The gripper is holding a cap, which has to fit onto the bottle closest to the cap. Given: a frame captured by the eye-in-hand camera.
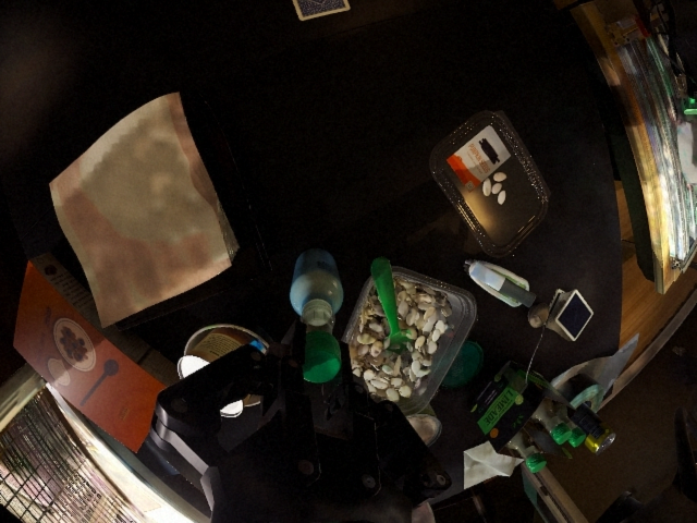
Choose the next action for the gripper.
Swing the cap's rear end 5 deg towards the camera, pivoting on its leading end. Move the cap 4 mm away from the camera. Then guide it straight on.
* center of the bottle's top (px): (318, 331)
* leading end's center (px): (317, 347)
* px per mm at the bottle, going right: 1.5
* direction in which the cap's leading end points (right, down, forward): [-0.11, -0.33, 0.94]
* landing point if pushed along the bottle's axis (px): (317, 325)
